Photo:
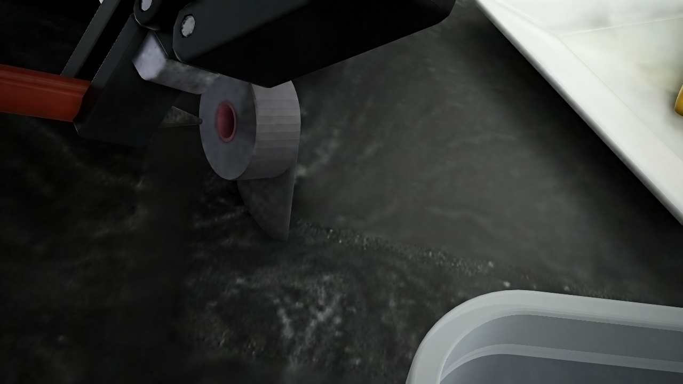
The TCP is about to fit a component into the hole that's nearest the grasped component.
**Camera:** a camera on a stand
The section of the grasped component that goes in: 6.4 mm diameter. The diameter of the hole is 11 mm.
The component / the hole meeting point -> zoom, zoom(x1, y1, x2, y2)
zoom(160, 60, 260, 160)
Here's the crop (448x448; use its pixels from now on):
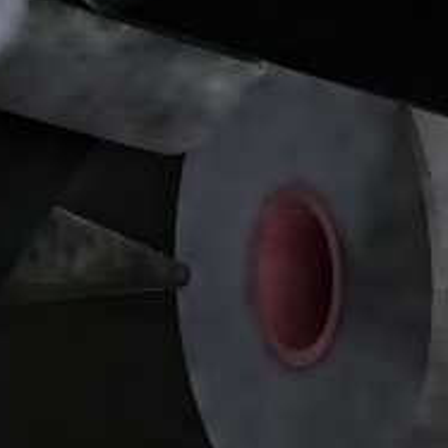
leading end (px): (188, 276)
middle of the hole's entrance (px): (295, 275)
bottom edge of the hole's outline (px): (298, 351)
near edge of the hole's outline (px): (333, 275)
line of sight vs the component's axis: 55 deg
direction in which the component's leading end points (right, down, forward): [0.67, 0.06, 0.74]
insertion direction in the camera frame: [0.78, -0.08, 0.62]
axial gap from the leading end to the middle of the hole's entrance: 7.6 mm

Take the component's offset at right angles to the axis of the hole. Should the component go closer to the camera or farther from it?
Closer

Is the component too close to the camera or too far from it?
Too far

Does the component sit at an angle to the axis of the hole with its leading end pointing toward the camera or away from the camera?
away

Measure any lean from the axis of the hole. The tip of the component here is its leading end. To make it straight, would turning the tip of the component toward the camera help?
Yes

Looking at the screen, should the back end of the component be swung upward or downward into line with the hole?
downward
